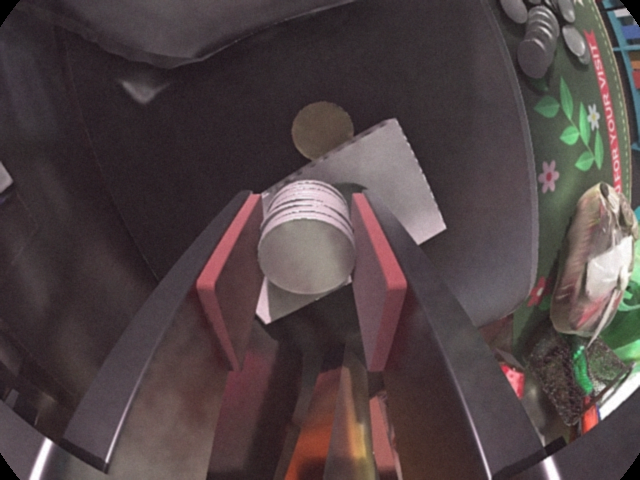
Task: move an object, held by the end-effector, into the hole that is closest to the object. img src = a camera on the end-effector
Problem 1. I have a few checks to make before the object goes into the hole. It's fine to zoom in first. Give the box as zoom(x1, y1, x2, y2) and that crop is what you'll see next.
zoom(170, 90, 450, 370)
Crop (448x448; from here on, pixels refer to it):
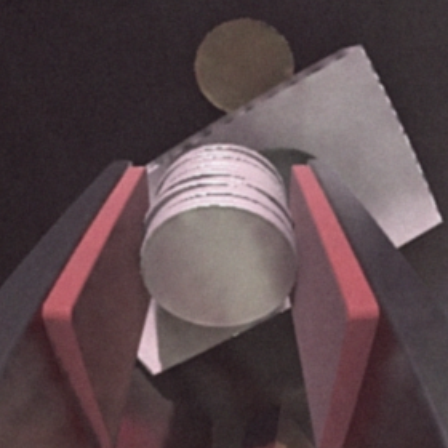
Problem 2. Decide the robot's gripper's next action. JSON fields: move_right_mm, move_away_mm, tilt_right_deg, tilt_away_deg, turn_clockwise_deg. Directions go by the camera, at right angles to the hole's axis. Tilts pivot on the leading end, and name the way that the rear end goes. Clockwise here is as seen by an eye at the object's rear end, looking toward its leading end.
{"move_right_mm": 11.9, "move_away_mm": 5.9, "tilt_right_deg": 3, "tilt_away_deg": -12, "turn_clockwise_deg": 0}
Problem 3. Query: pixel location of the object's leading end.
(221, 203)
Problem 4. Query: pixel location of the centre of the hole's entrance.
(280, 210)
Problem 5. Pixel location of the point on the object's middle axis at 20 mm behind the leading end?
(217, 267)
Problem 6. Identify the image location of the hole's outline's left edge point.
(216, 220)
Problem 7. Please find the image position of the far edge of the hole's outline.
(288, 267)
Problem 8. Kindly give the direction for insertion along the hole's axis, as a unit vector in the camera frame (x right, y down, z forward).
[-0.02, -0.38, 0.92]
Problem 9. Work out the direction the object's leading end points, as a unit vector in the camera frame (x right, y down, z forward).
[-0.01, -0.58, 0.82]
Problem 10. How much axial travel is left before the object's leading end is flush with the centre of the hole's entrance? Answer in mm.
7 mm
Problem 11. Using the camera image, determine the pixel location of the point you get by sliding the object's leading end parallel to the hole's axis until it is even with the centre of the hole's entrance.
(221, 192)
